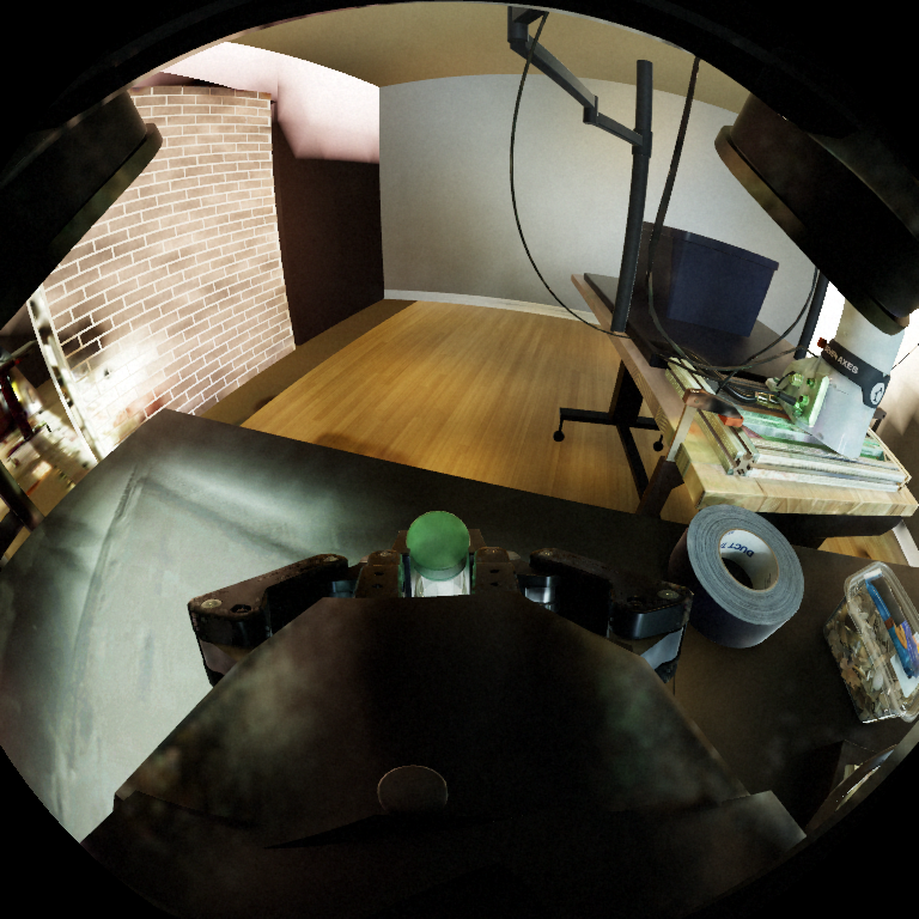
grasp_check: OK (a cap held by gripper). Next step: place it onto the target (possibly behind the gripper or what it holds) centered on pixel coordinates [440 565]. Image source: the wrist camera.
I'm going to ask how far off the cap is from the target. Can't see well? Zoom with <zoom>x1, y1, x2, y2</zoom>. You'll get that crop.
<zoom>360, 490, 480, 610</zoom>
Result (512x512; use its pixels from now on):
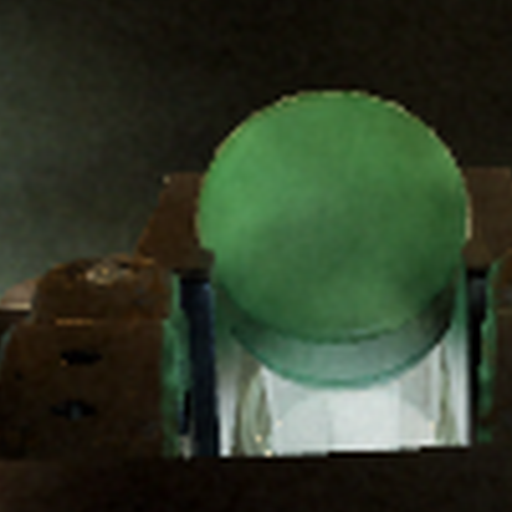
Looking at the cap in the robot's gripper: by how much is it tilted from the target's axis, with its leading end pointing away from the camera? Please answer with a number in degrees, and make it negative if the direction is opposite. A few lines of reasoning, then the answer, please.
If it were straight, the cap would be seen about 36° from end-on
It's seen about 16° from end-on
Its top leans 36 - 16 = 20° towards the camera, so its leading end points away from the camera
Answer: 20
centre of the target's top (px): (343, 320)
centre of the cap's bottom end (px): (340, 279)
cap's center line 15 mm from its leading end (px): (335, 236)
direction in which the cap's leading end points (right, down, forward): [-0.02, 0.51, 0.86]
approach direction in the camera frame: [-0.01, 0.77, 0.64]
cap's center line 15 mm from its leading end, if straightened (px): (335, 190)
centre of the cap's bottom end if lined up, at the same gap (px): (341, 291)
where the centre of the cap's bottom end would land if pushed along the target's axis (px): (341, 308)
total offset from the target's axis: 1.6 mm
